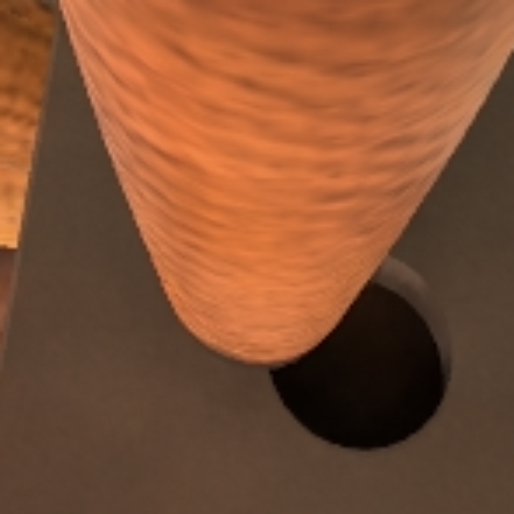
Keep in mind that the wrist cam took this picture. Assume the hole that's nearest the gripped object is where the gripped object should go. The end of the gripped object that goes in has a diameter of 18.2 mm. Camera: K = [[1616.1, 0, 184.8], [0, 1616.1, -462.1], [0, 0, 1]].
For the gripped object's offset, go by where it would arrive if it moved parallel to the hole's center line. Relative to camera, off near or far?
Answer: Far
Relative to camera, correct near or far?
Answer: Near
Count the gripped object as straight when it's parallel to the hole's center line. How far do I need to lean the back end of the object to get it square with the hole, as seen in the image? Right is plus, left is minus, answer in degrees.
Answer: -2°
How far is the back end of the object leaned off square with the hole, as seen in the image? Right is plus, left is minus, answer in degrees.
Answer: 2°
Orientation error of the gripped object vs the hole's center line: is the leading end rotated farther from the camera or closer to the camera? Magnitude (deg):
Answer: farther, 4°
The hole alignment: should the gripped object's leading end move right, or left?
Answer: right
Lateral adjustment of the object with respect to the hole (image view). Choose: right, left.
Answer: Right
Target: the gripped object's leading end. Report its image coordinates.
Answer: (255, 281)
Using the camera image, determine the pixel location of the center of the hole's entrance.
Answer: (358, 344)
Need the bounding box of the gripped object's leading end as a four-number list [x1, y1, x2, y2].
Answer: [174, 196, 336, 371]
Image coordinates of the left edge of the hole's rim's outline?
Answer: (265, 330)
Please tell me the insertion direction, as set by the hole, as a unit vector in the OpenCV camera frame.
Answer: [0.03, 0.65, 0.76]
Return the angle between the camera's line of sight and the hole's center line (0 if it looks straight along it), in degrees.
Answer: 15°
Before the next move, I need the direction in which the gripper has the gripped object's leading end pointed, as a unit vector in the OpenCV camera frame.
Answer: [0.01, 0.60, 0.80]
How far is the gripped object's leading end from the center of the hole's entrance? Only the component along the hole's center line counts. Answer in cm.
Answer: Hard to tell when looking along the axis: probably 0.00 to 1.60 cm. A side view would help.
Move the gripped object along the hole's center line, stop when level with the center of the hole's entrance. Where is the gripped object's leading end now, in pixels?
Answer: (255, 291)
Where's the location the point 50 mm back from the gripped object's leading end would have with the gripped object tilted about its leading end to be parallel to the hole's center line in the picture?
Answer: (259, 94)
